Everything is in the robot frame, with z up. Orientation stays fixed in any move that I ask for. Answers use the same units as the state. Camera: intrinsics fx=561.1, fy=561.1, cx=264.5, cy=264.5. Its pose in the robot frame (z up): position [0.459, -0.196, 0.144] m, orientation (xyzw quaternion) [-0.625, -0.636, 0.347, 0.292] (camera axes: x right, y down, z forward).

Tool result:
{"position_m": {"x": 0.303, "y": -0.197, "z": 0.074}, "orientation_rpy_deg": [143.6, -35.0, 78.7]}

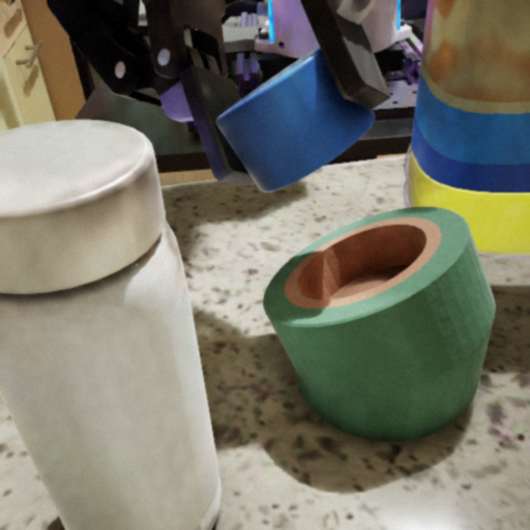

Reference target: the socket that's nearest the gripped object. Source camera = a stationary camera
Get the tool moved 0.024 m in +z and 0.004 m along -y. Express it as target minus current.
{"x": 0.000, "y": -0.004, "z": 0.024}
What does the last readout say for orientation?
[143.6, -35.0, 78.7]
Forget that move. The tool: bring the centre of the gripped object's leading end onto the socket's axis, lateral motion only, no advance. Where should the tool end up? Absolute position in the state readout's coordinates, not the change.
{"x": 0.314, "y": -0.197, "z": 0.076}
